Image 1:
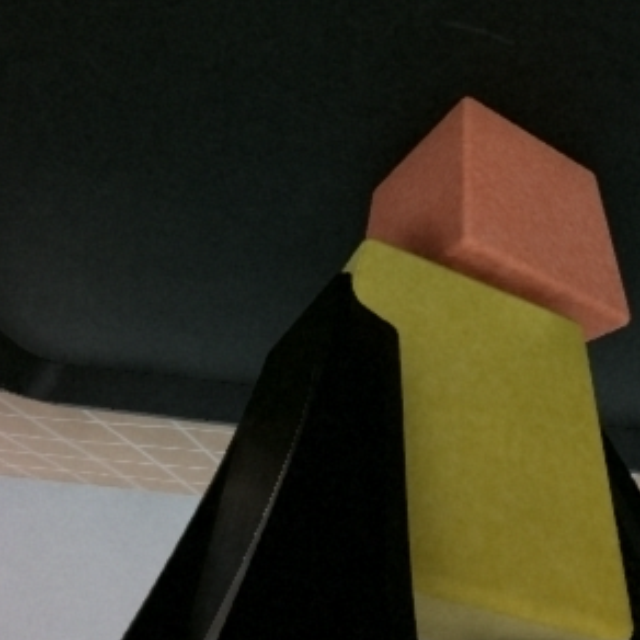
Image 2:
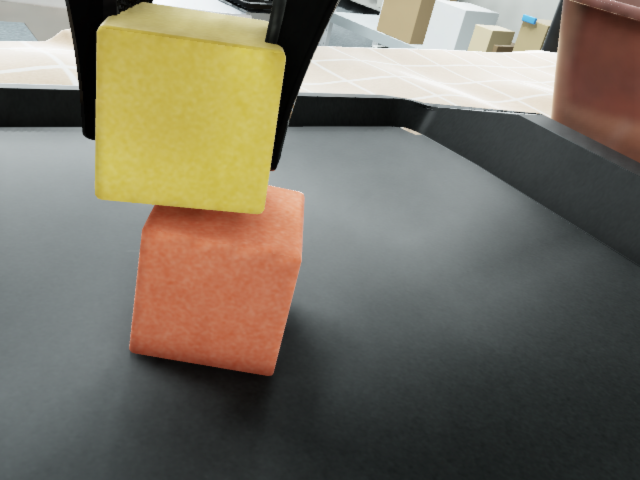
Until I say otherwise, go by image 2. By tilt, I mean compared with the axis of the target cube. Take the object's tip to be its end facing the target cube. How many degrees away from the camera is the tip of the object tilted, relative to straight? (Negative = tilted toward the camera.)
-2°
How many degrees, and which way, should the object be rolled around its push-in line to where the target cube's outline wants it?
8° clockwise.
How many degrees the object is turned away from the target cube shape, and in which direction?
8° counterclockwise
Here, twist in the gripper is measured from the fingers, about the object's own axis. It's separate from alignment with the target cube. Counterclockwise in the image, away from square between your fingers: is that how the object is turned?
Yes
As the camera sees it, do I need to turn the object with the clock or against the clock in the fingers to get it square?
with
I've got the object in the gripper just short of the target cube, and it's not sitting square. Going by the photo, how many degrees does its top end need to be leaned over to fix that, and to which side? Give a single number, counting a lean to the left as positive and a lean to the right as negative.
-3°
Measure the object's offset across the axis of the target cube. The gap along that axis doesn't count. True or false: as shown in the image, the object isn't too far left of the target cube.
False
